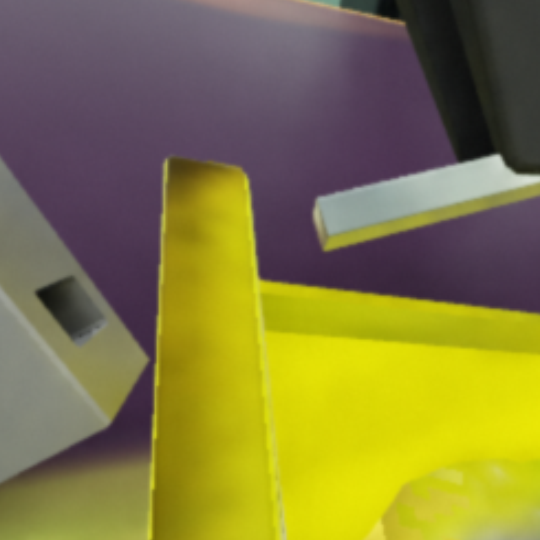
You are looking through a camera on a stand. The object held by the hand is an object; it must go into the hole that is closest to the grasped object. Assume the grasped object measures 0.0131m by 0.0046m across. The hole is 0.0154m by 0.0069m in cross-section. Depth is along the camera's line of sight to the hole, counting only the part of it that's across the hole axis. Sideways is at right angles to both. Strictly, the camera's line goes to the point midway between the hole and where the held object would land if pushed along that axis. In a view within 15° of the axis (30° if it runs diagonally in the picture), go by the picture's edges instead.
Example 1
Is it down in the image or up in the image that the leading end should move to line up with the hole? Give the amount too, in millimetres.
Up, 4.0 mm
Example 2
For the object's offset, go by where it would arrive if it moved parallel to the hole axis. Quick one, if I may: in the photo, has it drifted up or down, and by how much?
Down, 4.0 mm
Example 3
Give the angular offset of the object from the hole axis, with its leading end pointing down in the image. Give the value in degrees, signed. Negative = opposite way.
-12
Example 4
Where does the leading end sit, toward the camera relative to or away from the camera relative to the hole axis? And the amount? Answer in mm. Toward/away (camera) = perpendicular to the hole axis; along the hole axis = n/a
Away, 1.1 mm
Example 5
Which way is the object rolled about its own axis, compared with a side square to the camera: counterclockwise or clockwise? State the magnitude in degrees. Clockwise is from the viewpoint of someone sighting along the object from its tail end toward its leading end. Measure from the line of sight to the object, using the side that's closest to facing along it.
Clockwise, 9°
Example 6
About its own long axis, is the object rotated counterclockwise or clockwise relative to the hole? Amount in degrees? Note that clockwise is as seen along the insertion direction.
Clockwise, 12°
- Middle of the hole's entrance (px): [75, 308]
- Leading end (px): [320, 227]
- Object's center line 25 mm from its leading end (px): [496, 182]
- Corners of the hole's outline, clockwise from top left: [32, 291], [72, 274], [109, 322], [78, 349]
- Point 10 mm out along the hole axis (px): [153, 270]
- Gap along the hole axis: 30.5 mm
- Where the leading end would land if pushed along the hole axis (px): [100, 337]
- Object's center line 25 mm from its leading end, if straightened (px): [487, 143]
